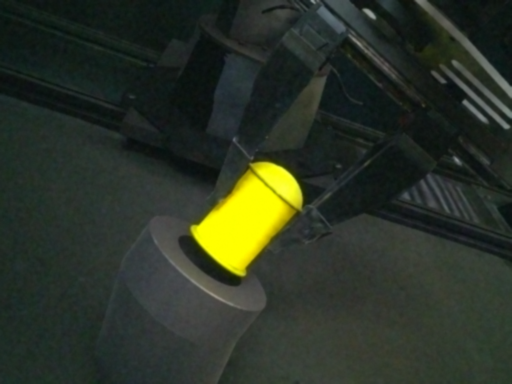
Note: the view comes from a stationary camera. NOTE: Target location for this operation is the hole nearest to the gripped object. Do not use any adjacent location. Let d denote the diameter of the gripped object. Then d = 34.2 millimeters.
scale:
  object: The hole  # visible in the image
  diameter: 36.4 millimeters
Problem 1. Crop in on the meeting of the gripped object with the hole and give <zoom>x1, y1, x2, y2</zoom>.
<zoom>120, 70, 340, 290</zoom>
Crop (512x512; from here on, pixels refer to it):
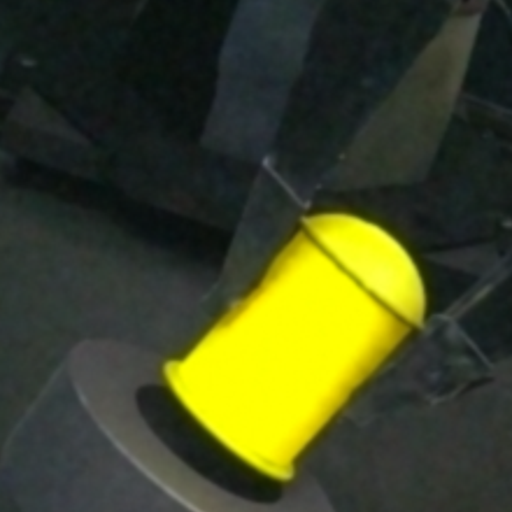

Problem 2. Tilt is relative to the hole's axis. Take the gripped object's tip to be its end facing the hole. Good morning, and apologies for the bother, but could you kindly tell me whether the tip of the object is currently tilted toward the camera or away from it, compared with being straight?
Toward

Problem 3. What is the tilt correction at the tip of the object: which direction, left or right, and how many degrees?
Right, 5°

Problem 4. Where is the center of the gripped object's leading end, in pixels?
(226, 423)

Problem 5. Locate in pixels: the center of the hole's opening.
(210, 442)

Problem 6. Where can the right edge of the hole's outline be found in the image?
(281, 497)

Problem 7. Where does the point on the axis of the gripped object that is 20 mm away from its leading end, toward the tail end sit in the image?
(292, 350)

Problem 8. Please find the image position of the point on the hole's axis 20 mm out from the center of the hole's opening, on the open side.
(268, 366)

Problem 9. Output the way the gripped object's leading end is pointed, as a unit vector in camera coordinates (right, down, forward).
[-0.67, 0.74, 0.09]

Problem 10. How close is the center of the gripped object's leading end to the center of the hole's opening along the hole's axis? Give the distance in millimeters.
5.5 mm

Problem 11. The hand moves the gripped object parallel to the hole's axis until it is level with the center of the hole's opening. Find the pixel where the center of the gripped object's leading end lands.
(210, 443)

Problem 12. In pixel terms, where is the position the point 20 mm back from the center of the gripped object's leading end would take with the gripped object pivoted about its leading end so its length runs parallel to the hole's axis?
(285, 346)
